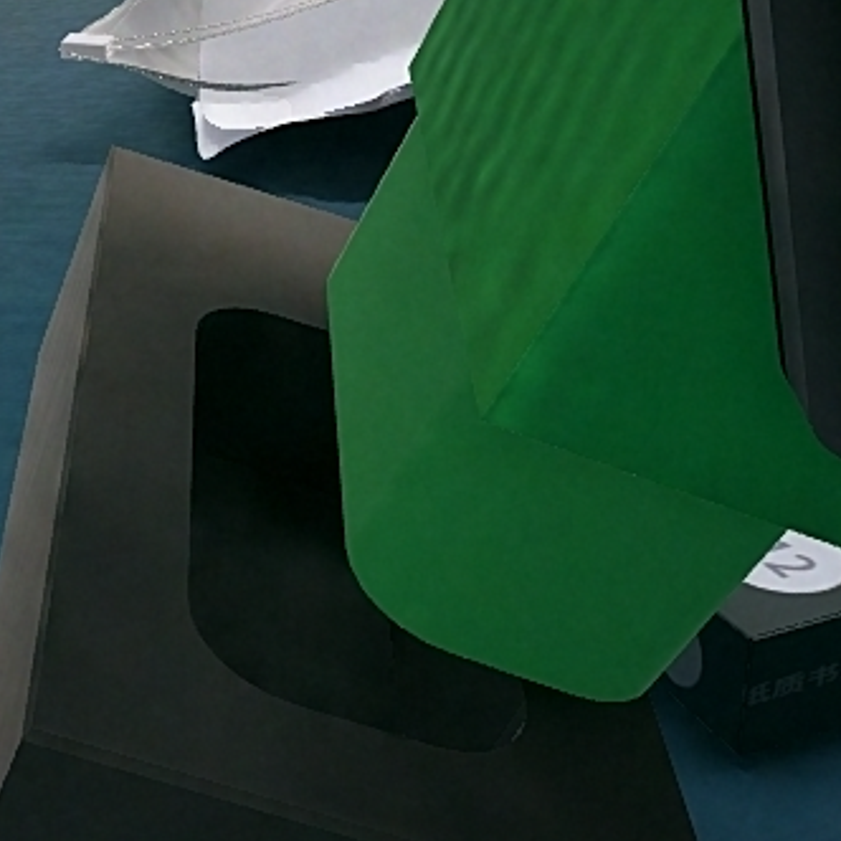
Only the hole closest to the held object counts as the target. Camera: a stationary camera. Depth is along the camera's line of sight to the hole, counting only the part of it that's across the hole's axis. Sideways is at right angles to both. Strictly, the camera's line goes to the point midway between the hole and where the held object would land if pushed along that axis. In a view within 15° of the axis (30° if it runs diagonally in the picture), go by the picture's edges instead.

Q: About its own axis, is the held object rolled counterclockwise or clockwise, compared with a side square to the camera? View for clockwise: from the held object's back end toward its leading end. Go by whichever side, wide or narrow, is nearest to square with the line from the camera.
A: Counterclockwise
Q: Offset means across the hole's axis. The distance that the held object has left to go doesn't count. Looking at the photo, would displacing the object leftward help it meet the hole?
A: Yes
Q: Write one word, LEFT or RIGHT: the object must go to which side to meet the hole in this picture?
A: LEFT
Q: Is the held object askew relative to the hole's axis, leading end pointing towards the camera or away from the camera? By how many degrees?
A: 1° away
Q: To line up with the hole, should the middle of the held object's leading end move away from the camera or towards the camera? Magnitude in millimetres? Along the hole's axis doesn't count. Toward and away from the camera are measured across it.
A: 9.6 mm towards
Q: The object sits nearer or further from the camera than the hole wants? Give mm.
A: Further, 9.6 mm.
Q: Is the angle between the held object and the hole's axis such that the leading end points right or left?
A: Left
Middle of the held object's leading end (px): [469, 452]
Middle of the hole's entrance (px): [340, 492]
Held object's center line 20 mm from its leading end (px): [581, 286]
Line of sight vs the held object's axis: 60°
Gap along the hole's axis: 4.7 mm
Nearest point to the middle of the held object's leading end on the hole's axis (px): [360, 453]
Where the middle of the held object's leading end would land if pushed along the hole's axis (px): [447, 489]
